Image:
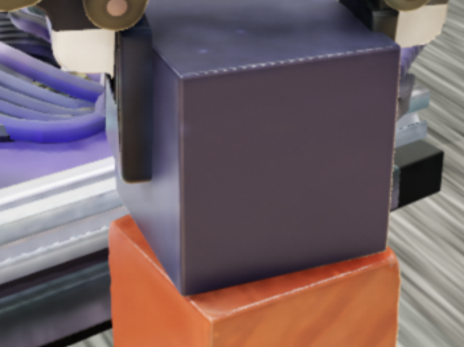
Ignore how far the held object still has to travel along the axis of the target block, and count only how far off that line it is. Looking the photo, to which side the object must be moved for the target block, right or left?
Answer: Right

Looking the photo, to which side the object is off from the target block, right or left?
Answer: Left

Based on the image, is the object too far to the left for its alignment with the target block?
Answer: Yes

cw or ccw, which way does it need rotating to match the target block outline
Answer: ccw

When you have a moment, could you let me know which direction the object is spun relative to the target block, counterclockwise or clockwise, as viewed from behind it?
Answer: Clockwise

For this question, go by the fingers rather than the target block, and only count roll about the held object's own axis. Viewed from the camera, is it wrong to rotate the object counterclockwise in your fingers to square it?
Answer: Yes

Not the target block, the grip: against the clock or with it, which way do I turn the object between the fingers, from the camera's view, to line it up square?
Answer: with

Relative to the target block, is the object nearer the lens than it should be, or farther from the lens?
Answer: Farther

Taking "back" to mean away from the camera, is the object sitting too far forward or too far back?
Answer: too far back

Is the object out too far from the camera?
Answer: Yes
